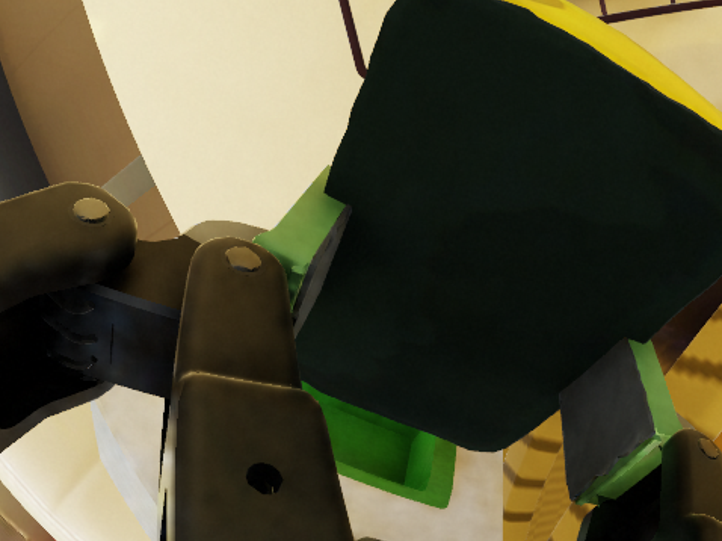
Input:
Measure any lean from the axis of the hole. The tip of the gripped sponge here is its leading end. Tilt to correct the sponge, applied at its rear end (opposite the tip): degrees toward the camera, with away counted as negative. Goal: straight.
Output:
-12°
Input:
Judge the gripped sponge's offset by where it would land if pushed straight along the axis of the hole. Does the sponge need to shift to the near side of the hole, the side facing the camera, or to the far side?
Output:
near
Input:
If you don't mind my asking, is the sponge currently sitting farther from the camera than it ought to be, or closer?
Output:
farther
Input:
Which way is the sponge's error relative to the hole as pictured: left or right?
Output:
Right
